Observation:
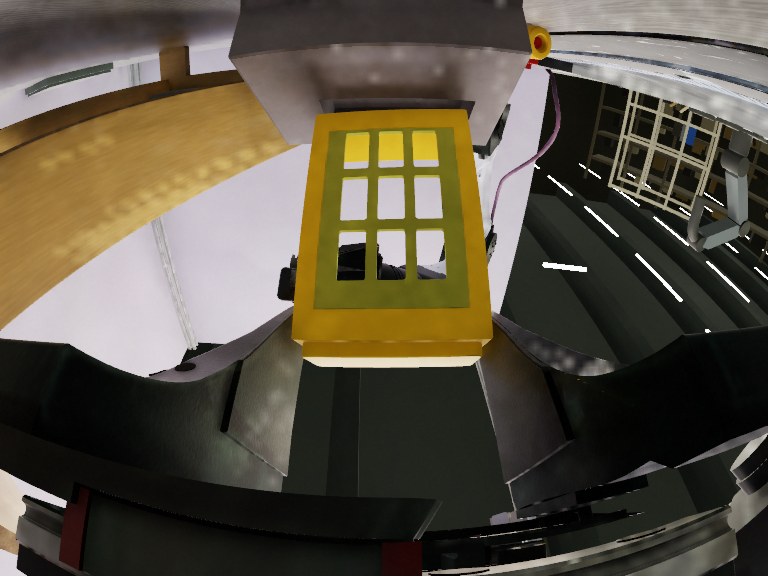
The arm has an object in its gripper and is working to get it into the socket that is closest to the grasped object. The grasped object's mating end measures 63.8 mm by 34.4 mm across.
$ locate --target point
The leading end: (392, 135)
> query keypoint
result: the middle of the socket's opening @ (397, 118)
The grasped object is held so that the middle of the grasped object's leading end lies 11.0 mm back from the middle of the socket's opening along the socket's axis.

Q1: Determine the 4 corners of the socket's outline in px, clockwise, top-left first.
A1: (318, 100), (475, 101), (462, 138), (332, 137)
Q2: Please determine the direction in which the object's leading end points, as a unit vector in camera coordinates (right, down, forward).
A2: [0.01, -0.95, 0.31]
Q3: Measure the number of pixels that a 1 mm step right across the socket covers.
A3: 2.1
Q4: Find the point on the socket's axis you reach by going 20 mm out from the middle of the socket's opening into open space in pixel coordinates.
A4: (396, 156)
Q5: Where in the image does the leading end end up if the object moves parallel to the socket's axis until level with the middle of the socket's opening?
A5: (392, 114)
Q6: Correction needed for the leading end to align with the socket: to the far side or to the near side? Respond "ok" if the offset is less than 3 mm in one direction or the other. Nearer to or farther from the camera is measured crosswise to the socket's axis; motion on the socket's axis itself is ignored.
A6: far side
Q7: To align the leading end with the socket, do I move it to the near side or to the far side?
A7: far side
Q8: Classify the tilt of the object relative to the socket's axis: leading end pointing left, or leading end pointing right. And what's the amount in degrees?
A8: 1° left
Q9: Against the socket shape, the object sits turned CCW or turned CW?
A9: CCW
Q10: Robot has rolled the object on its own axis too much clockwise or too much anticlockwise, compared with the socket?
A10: anticlockwise
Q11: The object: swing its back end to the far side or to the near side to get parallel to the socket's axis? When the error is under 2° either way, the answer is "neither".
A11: far side
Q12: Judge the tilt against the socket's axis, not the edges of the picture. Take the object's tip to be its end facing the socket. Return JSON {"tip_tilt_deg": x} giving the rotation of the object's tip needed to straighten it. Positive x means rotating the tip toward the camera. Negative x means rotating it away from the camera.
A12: {"tip_tilt_deg": 15}
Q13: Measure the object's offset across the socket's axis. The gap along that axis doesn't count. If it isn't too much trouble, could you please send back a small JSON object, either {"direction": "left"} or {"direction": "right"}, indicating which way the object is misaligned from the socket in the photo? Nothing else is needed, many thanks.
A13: {"direction": "left"}
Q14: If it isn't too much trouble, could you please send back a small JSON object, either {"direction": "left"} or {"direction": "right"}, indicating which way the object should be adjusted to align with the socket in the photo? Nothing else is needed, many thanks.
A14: {"direction": "right"}
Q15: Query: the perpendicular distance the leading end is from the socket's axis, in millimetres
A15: 4.5
